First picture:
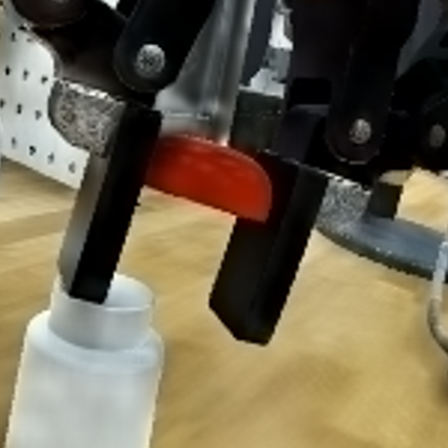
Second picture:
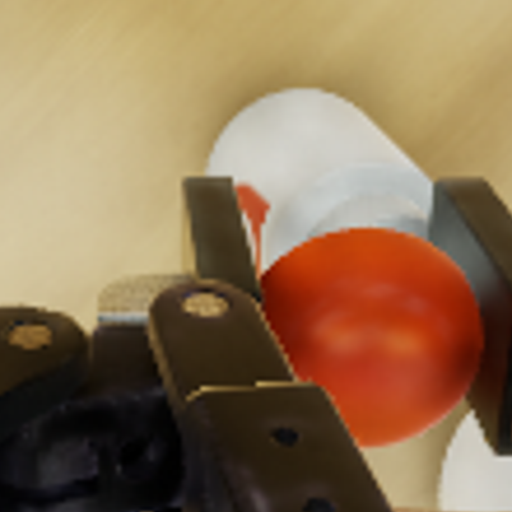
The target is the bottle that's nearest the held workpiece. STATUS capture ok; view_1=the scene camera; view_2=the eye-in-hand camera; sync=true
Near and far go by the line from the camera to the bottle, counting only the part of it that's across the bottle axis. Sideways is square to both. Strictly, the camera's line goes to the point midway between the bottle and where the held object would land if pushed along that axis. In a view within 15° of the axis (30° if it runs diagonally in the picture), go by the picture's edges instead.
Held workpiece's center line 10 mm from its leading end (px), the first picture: [209, 153]
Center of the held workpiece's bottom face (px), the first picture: [195, 200]
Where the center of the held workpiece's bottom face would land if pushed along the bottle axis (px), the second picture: [303, 258]
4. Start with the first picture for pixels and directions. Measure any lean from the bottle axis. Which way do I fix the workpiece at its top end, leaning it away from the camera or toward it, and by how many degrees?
Toward the camera, 10°
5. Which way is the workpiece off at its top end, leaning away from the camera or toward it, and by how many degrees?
Away from the camera, 10°
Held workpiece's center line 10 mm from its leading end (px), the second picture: [370, 373]
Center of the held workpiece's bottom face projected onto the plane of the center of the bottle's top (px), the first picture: [173, 302]
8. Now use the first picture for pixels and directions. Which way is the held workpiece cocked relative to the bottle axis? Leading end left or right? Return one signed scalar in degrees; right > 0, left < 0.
-6
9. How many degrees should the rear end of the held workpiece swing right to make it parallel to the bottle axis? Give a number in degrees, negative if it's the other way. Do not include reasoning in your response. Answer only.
-6
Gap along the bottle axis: 22.4 mm
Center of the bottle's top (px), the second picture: [391, 284]
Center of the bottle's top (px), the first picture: [105, 287]
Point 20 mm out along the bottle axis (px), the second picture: [447, 345]
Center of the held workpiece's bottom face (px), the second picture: [355, 325]
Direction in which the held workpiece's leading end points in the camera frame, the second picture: [0.02, -0.47, 0.89]
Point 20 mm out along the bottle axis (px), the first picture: [121, 196]
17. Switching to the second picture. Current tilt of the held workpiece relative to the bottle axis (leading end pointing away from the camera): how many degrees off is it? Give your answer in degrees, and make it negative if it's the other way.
-1
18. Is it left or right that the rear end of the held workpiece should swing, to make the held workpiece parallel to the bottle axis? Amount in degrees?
12° right
